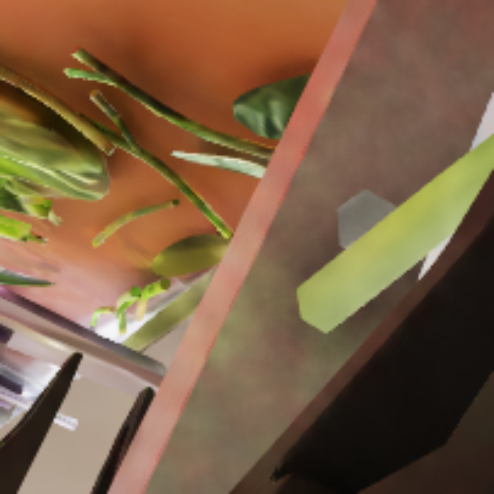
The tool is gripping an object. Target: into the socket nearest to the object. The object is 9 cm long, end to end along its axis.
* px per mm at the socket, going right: 6.5
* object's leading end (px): (320, 304)
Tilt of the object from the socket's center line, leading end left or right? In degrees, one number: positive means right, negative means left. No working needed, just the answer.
-14
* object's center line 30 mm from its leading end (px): (450, 208)
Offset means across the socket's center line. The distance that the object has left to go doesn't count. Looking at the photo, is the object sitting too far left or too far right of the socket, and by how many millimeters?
Too far left, 10 mm
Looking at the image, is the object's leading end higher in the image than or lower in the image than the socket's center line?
lower
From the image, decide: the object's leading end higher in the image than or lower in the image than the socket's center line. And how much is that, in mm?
lower, 14 mm
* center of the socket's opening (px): (369, 226)
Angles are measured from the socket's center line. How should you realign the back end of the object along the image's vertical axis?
Tilt it down
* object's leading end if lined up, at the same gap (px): (392, 209)
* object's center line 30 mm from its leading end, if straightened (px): (399, 251)
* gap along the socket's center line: 10 mm
